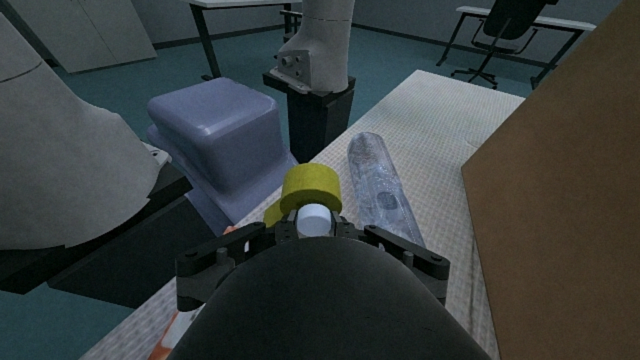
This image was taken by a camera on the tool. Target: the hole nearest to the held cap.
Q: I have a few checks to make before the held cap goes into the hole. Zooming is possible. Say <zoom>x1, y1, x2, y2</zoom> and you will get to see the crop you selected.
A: <zoom>250, 140, 350, 240</zoom>
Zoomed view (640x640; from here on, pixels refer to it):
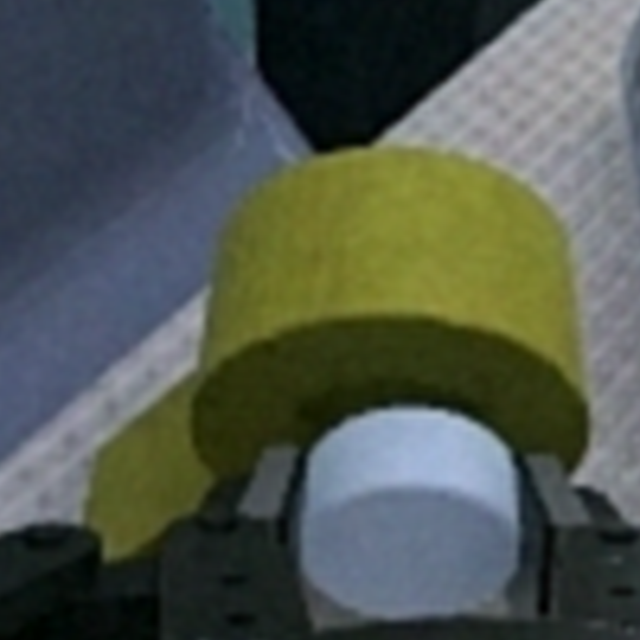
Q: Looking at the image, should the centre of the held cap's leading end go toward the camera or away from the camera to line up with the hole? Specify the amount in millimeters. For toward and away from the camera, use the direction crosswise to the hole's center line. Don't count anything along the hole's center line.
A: away, 1.7 mm
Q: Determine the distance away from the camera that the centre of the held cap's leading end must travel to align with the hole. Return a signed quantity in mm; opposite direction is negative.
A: 1.7
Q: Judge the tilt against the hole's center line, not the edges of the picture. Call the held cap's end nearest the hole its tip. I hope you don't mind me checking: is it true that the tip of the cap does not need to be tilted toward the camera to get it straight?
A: No
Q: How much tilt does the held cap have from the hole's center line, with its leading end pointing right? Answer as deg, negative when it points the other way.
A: 0
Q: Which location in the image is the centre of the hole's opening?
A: (391,441)
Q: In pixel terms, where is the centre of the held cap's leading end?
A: (410,476)
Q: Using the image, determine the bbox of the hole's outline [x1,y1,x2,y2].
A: [285, 378, 495, 496]
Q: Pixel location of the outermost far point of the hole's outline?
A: (390,496)
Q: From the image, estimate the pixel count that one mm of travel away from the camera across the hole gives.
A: 3.6
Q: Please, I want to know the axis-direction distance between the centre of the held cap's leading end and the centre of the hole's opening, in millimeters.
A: 7.4 mm
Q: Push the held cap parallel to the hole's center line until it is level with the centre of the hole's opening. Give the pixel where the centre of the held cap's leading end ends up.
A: (410,435)
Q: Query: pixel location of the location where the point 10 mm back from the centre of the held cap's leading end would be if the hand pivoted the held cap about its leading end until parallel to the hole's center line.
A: (409,535)
